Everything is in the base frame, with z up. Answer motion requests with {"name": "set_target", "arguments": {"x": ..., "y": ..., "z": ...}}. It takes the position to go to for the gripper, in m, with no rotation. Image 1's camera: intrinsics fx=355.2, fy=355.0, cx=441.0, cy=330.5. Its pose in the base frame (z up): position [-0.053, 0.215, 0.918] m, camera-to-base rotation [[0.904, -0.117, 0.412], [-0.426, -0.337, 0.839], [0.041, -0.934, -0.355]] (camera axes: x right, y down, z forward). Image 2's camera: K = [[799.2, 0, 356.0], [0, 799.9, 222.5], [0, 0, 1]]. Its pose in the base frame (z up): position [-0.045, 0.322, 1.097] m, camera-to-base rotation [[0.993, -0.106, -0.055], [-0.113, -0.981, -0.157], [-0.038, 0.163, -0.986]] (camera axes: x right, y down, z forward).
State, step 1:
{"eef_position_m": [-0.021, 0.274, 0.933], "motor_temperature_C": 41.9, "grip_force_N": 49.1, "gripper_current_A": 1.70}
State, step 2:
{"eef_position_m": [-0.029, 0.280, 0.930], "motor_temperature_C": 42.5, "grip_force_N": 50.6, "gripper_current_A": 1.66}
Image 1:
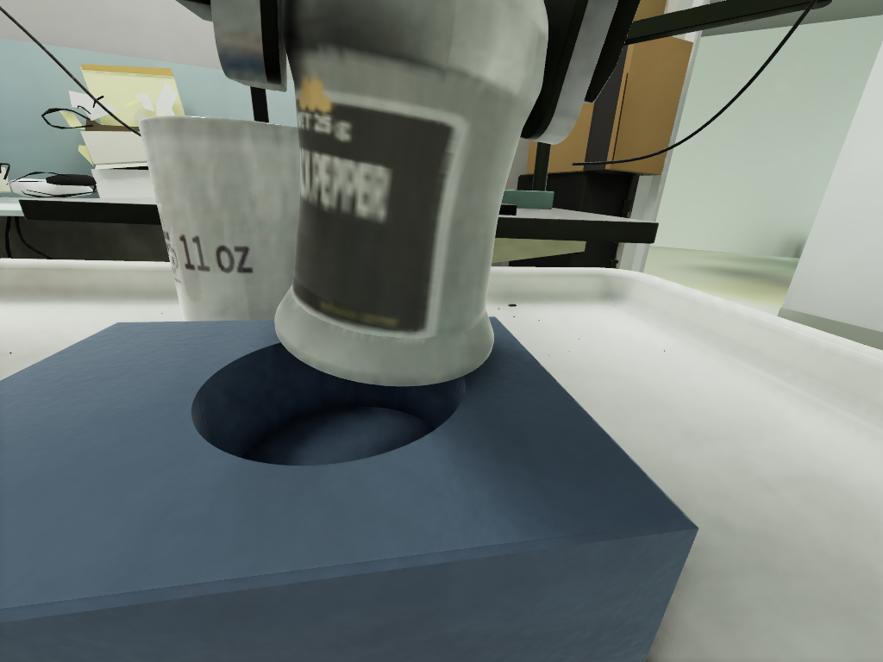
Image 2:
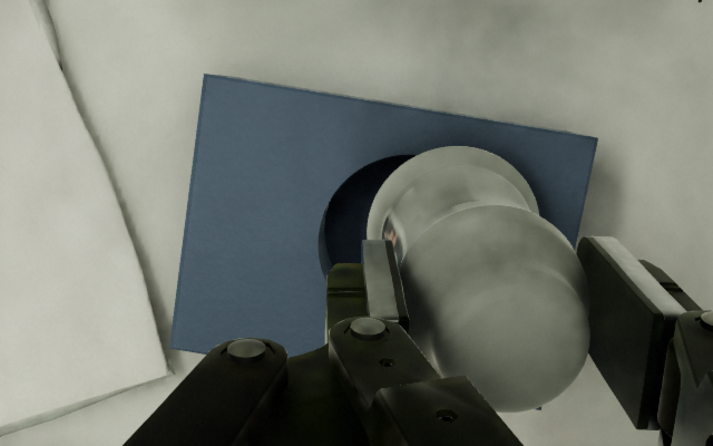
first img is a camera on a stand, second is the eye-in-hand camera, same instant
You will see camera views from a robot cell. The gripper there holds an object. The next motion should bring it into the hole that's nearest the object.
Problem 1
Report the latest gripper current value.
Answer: 1.66 A

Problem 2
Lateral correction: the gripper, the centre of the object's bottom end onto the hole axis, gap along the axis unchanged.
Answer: {"name": "set_target", "arguments": {"x": -0.041, "y": 0.275, "z": 0.930}}

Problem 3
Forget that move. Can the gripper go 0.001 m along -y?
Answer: {"name": "set_target", "arguments": {"x": -0.029, "y": 0.279, "z": 0.930}}

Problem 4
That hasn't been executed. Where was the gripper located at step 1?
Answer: [-0.021, 0.274, 0.933]
